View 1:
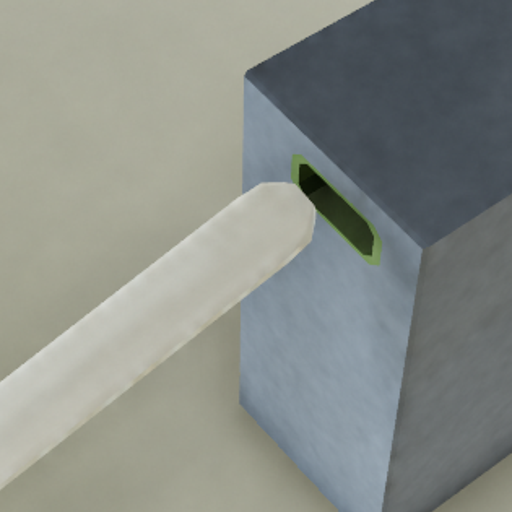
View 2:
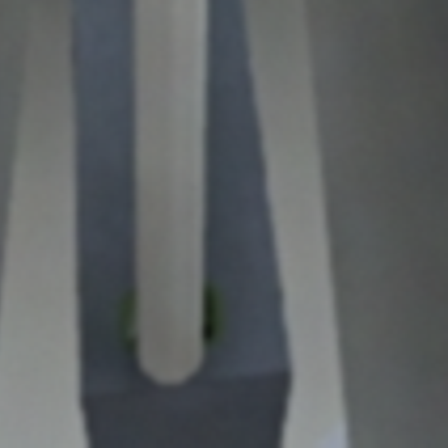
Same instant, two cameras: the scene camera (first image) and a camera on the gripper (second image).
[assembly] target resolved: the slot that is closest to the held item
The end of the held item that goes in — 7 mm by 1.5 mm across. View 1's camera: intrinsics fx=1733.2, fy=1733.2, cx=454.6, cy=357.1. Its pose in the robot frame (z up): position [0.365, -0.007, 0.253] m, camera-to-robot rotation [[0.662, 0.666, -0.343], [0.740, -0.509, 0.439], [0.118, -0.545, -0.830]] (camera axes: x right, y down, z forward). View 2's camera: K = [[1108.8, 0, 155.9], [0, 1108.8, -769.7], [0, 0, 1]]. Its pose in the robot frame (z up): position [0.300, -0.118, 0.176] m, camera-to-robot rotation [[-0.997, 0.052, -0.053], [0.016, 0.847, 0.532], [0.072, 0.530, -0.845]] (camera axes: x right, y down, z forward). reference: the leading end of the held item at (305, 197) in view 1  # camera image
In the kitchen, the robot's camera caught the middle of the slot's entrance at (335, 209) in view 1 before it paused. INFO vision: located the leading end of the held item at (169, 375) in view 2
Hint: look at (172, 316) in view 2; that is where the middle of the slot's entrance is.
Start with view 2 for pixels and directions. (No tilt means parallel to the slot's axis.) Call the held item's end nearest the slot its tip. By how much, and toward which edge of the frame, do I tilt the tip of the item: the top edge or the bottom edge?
17° toward the top edge

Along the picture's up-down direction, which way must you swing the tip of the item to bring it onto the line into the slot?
Upward

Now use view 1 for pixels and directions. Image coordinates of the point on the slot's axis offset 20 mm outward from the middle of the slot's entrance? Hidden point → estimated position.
(147, 324)

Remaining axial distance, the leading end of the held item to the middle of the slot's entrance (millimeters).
4.3 mm

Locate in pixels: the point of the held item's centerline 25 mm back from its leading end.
(64, 385)

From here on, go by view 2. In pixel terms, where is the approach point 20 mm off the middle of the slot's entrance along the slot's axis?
(170, 255)

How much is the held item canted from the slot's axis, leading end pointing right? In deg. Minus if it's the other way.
-1

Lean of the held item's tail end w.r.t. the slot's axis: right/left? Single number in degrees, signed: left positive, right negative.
-1

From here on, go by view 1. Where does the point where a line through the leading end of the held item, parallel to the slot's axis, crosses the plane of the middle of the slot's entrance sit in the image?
(344, 173)

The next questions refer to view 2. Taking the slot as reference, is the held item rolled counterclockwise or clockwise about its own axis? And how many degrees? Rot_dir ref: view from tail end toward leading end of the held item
Clockwise, 5°

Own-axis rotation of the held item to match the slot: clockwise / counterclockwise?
Counterclockwise

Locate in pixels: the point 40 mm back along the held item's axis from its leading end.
(170, 97)

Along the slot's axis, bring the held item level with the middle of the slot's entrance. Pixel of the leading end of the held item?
(170, 386)

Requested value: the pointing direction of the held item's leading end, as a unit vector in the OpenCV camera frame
[0.00, 0.97, 0.26]

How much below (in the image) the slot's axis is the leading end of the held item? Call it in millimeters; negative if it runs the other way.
+5.8

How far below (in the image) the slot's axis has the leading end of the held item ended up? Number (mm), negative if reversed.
+5.8

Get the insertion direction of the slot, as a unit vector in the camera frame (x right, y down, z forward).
[0.02, 0.85, 0.53]
